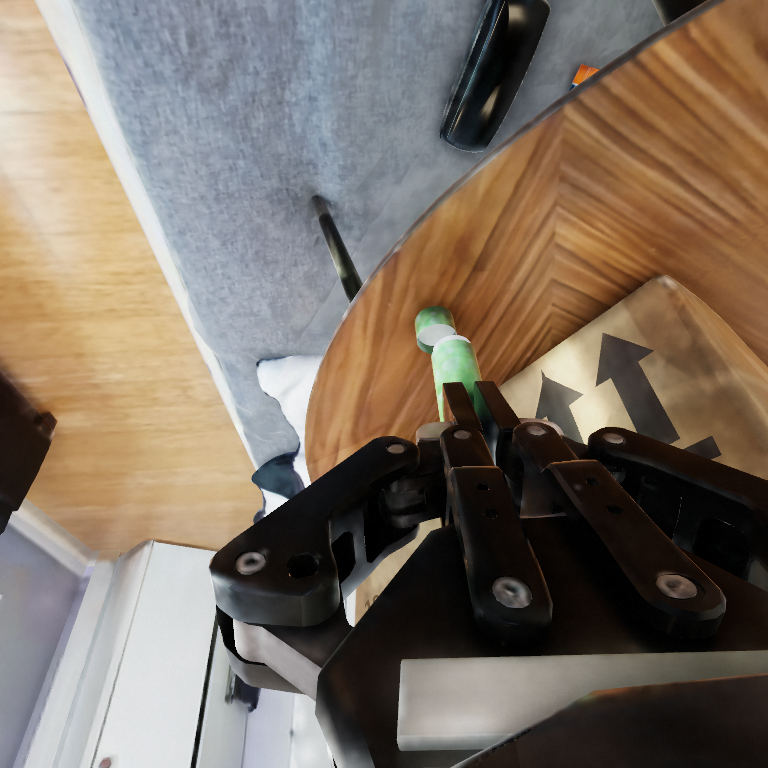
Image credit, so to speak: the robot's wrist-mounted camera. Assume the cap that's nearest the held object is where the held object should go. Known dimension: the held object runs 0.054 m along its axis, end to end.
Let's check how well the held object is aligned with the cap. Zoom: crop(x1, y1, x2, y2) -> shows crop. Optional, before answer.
crop(350, 230, 510, 390)
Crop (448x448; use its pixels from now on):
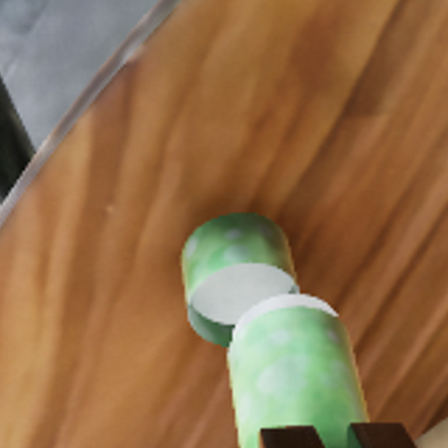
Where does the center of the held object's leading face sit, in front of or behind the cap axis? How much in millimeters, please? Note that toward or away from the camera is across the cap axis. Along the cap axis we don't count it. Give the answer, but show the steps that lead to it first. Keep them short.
Leading end at (284, 329), cap at (240, 287)
Gap along the axis ≈ 18.3 mm
Pushed straight on, it lands at (268, 251)
Its miss has a component of 29.9 px toward the viewer
Scale that way ≈ 4.67 px/mm
Offset = 29.9 / 4.67 = 6.4 mm
So: In front, 6.4 mm
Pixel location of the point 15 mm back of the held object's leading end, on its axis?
(299, 402)
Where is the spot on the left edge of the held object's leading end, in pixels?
(231, 340)
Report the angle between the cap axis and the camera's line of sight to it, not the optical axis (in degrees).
42 deg
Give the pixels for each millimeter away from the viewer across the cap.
4.6
